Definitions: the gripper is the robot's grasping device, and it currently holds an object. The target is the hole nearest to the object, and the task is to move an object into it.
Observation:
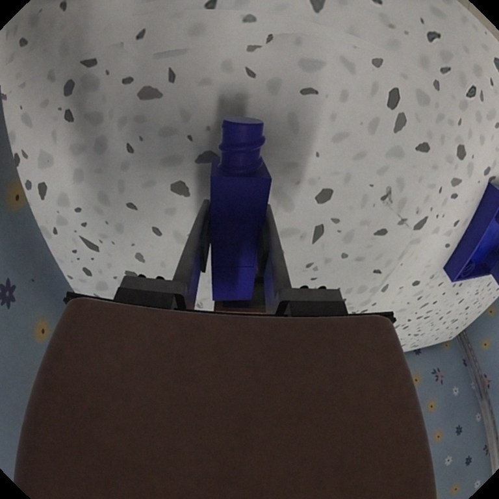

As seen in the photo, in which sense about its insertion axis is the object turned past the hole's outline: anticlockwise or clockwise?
anticlockwise
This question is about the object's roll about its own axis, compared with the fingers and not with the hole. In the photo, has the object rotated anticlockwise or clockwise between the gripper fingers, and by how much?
It has rotated 5.6° anticlockwise between the fingers.
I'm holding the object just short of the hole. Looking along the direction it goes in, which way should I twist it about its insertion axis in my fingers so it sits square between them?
Clockwise
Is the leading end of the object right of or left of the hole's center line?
left
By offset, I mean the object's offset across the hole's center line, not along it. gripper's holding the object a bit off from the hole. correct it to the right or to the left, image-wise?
to the right
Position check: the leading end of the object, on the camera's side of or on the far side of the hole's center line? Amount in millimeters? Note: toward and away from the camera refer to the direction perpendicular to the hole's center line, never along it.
0.8 mm to the camera's side
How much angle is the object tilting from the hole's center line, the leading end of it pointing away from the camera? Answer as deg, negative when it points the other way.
-0.2
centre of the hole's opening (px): (248, 287)
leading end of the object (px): (230, 285)
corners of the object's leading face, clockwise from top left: (212, 271), (247, 271), (251, 299), (212, 300)
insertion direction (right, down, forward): [-0.09, 0.74, 0.67]
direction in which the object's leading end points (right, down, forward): [-0.10, 0.74, 0.67]
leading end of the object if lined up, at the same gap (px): (248, 286)
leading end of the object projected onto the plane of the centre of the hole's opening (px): (230, 286)
